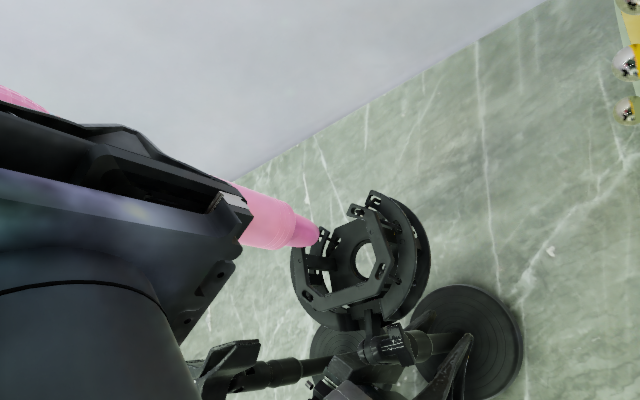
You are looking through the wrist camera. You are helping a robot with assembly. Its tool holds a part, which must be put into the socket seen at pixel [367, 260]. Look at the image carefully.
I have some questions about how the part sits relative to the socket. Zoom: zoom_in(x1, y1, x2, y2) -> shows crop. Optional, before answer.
zoom_in(250, 140, 450, 340)
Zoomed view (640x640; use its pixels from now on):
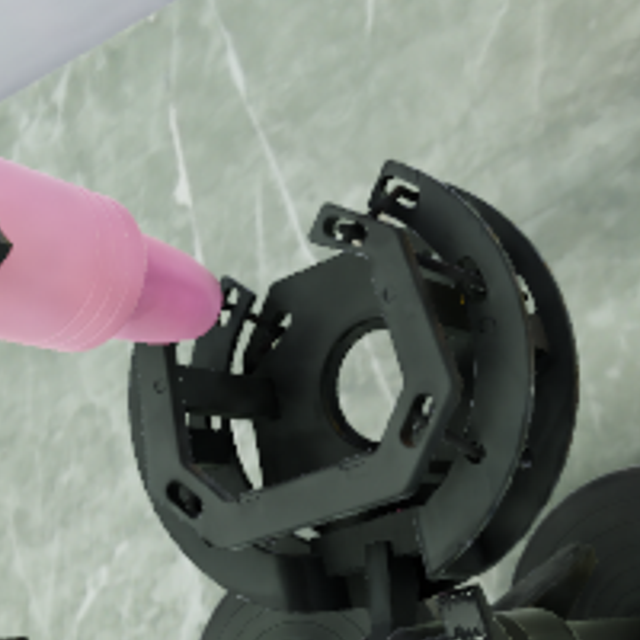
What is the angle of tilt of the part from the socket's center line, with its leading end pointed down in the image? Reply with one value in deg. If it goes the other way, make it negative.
1
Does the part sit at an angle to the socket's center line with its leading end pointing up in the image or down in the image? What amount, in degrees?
down, 1°
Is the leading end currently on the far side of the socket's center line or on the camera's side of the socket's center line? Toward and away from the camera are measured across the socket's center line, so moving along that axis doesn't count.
far side
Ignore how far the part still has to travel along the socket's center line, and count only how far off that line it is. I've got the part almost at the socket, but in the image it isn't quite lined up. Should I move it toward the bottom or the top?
bottom
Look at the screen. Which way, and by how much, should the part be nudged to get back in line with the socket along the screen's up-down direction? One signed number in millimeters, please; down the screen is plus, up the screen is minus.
+8.5 mm
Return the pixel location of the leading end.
x=194, y=303
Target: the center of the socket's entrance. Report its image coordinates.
x=375, y=384
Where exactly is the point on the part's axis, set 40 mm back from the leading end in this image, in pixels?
x=71, y=269
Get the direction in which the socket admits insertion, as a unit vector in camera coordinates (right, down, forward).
[0.59, 0.22, 0.78]
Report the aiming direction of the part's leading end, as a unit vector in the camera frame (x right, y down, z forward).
[0.59, 0.23, 0.77]
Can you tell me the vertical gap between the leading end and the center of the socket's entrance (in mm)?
53.5 mm
